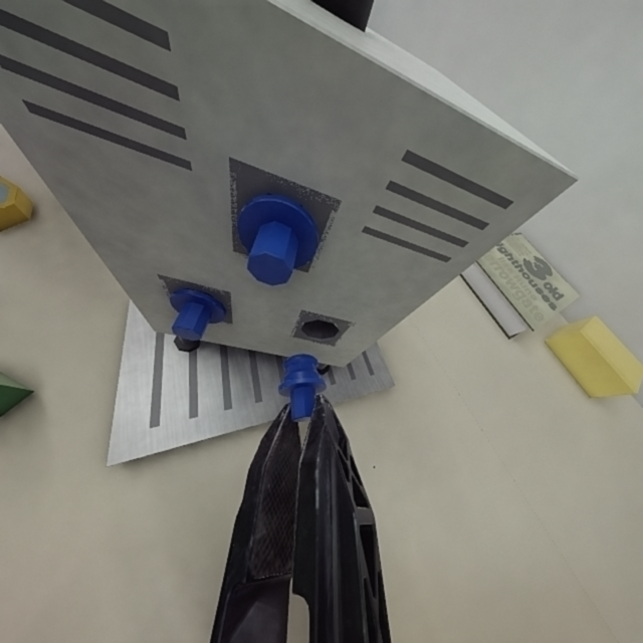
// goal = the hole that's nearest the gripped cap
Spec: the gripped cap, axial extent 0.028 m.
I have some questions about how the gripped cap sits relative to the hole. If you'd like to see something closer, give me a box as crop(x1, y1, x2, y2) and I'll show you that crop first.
crop(220, 310, 360, 450)
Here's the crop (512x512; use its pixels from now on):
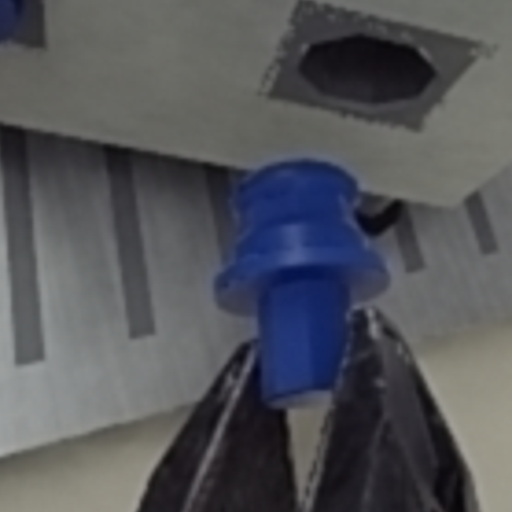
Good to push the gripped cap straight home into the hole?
No. Tilt the gripped cap's back end 11° left and 2° farther from the camera, pivoting on its leading end. Move the gripped cap 8 mm right and 8 mm closer to the camera. Then slide it straight in.
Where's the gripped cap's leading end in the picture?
(295,182)
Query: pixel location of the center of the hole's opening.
(365,76)
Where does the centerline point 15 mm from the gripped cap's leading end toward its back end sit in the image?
(303,290)
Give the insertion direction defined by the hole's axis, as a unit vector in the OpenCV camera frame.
[0.07, -0.84, 0.54]
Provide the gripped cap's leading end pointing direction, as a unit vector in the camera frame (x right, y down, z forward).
[-0.13, -0.82, 0.55]
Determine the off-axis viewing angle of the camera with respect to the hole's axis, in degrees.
60
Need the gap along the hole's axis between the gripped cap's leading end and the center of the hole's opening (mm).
14
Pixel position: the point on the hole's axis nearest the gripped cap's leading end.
(358,167)
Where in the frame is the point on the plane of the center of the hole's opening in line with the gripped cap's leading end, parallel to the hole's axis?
(306,95)
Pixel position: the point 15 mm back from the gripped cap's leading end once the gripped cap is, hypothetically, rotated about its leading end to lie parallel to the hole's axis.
(280,291)
